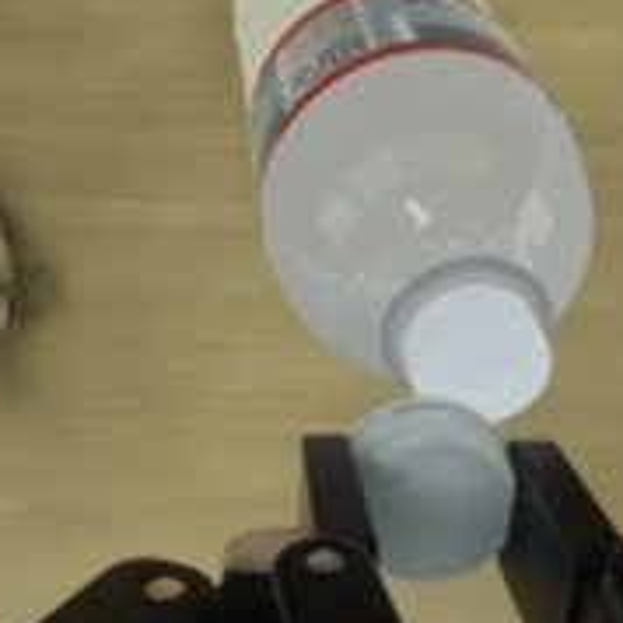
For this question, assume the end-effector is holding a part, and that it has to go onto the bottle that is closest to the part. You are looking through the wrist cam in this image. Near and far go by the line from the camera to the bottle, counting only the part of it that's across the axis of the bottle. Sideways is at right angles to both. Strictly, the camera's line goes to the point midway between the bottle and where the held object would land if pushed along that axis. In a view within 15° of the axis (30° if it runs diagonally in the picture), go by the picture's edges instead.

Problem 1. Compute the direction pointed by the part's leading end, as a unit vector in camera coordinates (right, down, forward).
[0.02, -0.43, 0.90]
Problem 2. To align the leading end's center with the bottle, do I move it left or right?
right
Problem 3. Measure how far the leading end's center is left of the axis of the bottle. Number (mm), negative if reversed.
+14
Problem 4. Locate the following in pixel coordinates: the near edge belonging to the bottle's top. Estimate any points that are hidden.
x=466, y=320
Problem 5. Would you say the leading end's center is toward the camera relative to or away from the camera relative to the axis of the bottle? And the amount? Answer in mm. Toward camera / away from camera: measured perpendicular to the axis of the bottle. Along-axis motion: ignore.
away, 9 mm
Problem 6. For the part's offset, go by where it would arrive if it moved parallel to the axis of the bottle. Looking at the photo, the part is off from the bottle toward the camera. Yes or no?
No
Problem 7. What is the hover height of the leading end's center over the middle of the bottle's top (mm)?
9 mm
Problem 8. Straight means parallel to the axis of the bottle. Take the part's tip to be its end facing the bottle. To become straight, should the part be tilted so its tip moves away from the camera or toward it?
It should be tilted so its tip moves toward the camera.
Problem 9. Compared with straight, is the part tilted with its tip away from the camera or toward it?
It's tilted with its tip away from the camera.
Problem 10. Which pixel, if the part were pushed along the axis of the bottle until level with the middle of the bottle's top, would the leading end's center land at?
x=410, y=437
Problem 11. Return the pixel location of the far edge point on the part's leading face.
x=443, y=542
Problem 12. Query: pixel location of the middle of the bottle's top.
x=481, y=373
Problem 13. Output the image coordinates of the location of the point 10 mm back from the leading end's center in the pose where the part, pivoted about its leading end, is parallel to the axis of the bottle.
x=431, y=518
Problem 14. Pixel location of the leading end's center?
x=419, y=473
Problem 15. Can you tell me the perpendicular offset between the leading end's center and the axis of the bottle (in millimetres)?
17 mm
